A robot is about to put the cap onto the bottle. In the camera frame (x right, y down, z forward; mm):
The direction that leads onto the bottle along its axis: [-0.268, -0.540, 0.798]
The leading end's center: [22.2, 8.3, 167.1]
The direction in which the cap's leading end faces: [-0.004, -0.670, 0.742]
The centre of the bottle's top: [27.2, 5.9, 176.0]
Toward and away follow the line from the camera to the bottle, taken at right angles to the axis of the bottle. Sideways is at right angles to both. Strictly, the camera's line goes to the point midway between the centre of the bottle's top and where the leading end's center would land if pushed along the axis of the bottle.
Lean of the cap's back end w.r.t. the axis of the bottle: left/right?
Left

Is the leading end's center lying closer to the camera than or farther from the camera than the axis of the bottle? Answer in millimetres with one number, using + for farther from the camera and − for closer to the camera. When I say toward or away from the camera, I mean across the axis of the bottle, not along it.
-6.2

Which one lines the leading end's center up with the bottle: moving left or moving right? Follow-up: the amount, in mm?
Right, 4.6 mm
